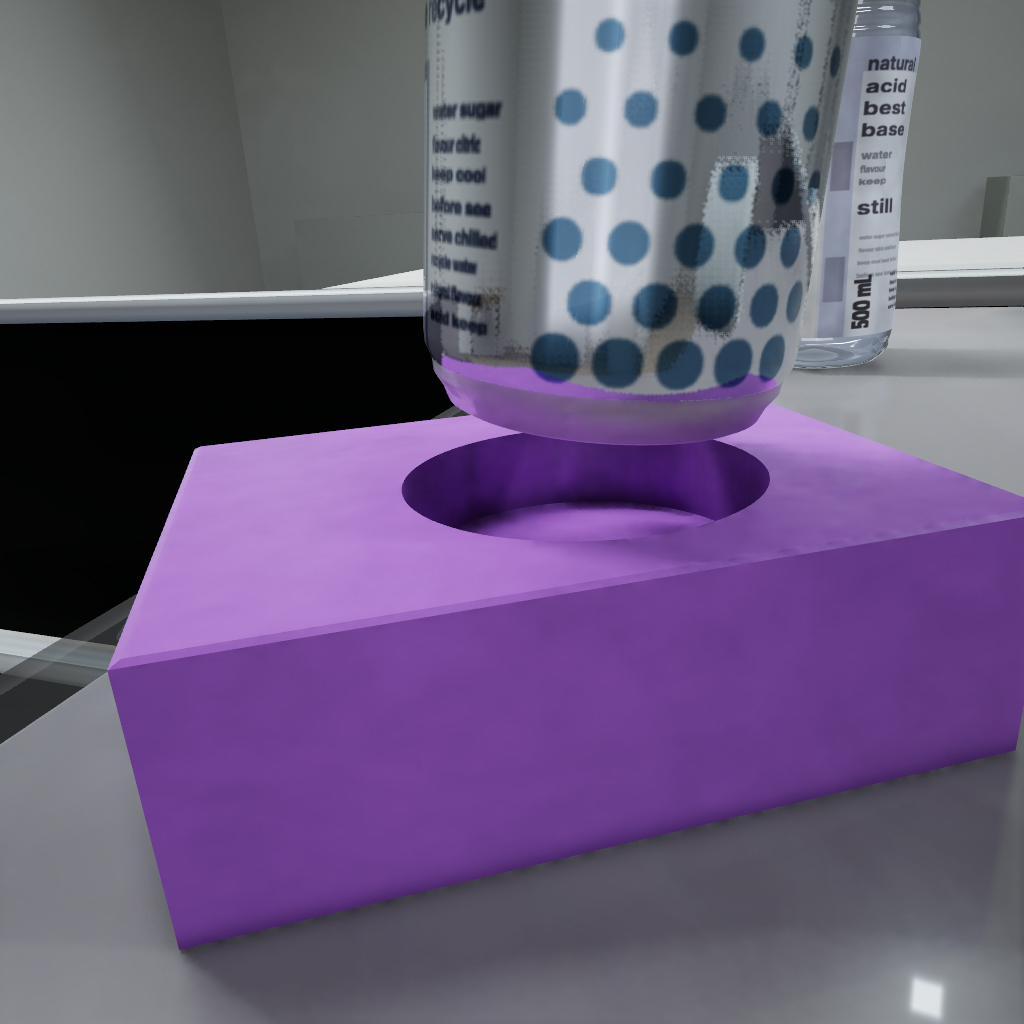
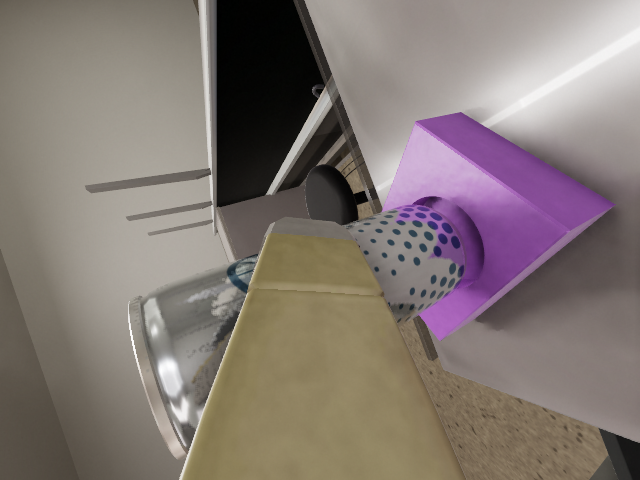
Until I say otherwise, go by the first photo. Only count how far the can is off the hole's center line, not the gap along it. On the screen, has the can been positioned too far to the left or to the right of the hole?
It has been positioned too far to the right.
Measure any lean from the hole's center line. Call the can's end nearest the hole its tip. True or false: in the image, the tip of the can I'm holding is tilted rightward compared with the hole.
False
